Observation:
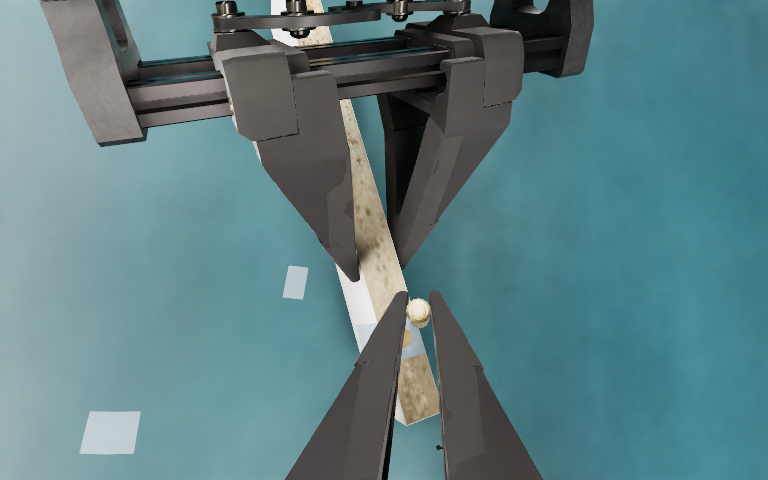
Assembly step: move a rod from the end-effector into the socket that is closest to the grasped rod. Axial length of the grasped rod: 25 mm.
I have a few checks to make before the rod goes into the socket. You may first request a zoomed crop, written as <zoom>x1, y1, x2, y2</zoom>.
<zoom>360, 270, 480, 390</zoom>
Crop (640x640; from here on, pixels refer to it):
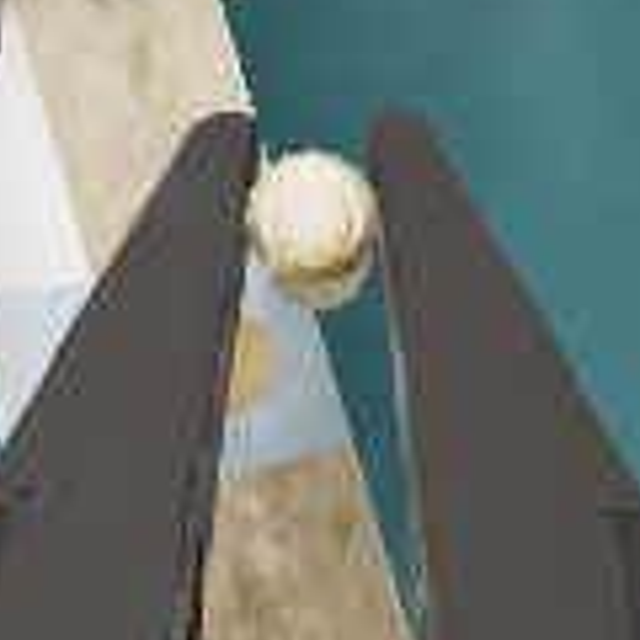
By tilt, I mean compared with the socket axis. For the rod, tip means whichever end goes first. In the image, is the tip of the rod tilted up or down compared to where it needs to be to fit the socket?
down
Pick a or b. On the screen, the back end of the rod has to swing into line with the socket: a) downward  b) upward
a
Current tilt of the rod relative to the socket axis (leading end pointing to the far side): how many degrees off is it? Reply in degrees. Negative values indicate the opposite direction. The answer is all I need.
19
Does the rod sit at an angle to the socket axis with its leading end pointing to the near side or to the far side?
Far side
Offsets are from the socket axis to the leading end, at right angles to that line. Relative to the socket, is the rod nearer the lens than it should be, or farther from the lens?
Farther
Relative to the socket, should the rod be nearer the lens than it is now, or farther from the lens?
Nearer
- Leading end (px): (315, 253)
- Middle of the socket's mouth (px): (222, 360)
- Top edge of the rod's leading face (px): (306, 198)
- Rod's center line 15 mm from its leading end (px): (313, 231)
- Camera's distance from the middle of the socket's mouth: 17.4 cm
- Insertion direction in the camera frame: [-0.25, 0.24, 0.94]
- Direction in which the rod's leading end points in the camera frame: [0.09, 0.27, 0.96]
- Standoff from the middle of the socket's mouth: 15 mm
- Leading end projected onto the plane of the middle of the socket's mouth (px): (252, 267)
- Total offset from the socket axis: 7 mm
